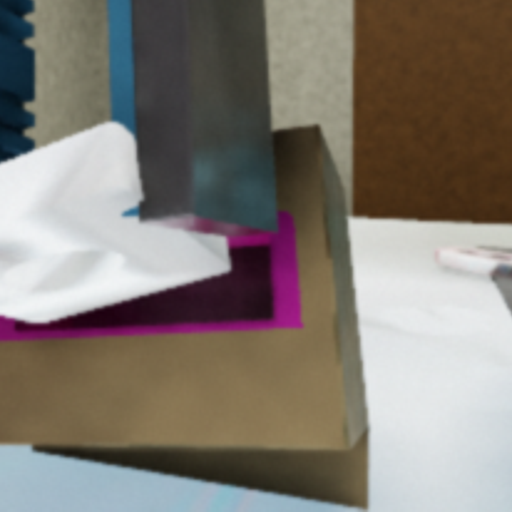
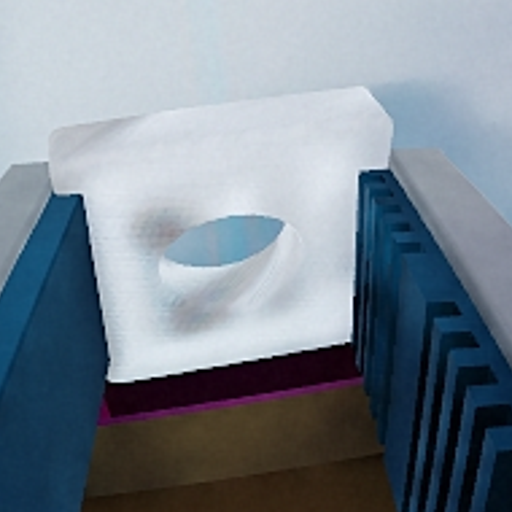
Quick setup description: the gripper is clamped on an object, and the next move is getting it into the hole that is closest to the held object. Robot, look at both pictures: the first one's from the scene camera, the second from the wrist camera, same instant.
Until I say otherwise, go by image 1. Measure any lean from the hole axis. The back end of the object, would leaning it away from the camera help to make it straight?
No
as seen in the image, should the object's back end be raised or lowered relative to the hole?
it should be lowered.
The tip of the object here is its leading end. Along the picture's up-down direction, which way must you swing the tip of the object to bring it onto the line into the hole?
Upward
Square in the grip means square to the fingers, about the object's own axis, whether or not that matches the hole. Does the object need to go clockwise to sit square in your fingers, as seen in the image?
Yes
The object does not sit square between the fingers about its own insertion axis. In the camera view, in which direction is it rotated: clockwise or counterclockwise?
Counterclockwise
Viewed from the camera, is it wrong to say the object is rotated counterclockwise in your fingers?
No
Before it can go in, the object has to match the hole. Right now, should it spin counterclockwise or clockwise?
clockwise
